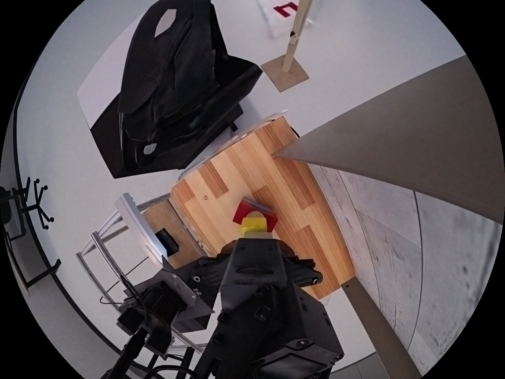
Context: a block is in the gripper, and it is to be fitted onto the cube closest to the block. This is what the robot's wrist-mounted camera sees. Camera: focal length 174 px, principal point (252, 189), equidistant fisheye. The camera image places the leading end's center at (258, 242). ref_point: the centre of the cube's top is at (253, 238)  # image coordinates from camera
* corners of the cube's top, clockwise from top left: (241, 226), (266, 226), (265, 250), (241, 249)
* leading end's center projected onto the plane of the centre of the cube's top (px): (258, 241)
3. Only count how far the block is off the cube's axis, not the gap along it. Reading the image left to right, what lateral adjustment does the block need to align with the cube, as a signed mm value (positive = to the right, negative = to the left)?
-5.2 mm
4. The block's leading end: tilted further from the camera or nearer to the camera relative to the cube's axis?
nearer
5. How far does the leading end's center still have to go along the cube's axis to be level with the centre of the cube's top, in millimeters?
Hard to tell from this far: probably 0 to 13 mm. A closer look would help.
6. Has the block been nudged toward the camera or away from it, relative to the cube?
Away from it
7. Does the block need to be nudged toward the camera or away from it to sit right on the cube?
Toward it
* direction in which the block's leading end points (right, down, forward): [0.05, -0.36, 0.93]
